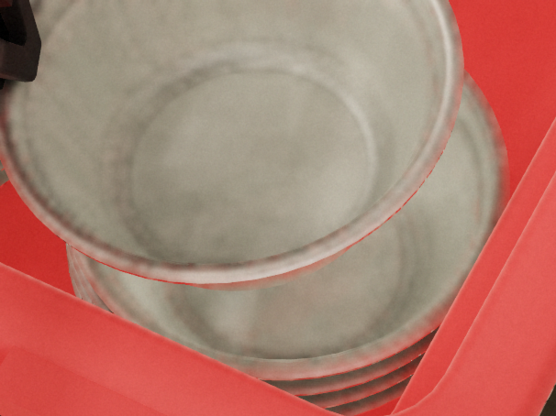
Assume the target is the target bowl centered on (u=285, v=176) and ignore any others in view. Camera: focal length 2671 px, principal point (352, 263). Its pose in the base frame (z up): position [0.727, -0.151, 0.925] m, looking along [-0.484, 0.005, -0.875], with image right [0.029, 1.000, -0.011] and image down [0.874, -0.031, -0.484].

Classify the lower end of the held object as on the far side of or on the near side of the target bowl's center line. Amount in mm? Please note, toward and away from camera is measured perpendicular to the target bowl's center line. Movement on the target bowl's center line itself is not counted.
0 mm
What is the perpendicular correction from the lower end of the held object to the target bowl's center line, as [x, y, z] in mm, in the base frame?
[-0.9, 12.2, 0.0]
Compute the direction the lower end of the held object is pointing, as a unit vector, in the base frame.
[0.03, 0.08, -1.00]
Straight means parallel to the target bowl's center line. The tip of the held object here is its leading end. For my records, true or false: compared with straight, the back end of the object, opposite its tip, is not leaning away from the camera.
False
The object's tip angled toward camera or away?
toward
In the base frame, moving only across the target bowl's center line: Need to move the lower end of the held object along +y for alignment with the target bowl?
yes
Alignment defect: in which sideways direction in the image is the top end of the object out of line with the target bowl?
Left
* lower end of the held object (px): (248, 170)
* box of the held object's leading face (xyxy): [115, 60, 381, 286]
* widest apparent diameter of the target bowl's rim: 411 px
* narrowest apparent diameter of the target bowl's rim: 351 px
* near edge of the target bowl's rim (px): (300, 359)
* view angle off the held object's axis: 33 degrees
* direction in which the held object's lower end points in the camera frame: [0.09, 0.51, 0.86]
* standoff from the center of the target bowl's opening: 6 mm
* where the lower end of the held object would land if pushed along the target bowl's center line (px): (248, 180)
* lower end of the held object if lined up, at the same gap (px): (285, 167)
